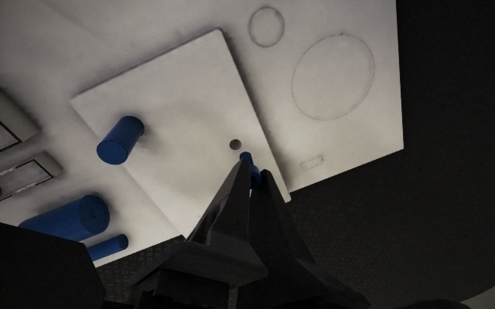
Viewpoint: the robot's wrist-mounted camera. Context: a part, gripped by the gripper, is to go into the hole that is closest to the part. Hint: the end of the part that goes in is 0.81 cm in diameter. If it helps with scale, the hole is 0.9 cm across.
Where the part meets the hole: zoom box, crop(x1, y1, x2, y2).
crop(190, 100, 290, 200)
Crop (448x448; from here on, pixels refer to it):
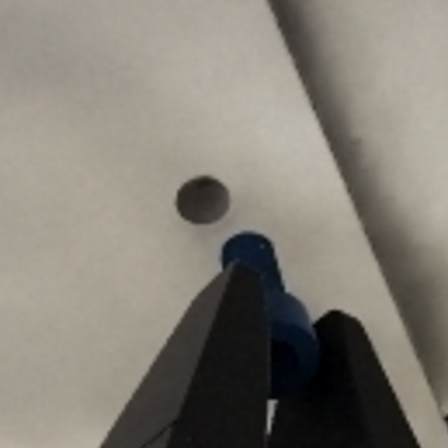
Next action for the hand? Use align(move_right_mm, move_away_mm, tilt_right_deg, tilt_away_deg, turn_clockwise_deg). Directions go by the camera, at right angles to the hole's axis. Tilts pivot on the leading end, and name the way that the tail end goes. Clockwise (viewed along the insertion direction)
align(-5.3, 1.7, 0, 1, 0)
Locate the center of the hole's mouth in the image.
x=203, y=201
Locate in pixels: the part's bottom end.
x=247, y=253
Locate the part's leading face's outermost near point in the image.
x=243, y=230
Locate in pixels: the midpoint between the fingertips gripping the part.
x=268, y=306
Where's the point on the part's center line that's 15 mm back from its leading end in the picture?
x=259, y=307
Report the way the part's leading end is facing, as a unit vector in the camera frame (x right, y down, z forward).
[-0.12, -0.49, 0.86]
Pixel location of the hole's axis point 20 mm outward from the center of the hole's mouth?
x=213, y=264
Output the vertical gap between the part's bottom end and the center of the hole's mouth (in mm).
21.4
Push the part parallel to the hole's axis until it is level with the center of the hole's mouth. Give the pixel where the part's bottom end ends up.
x=233, y=187
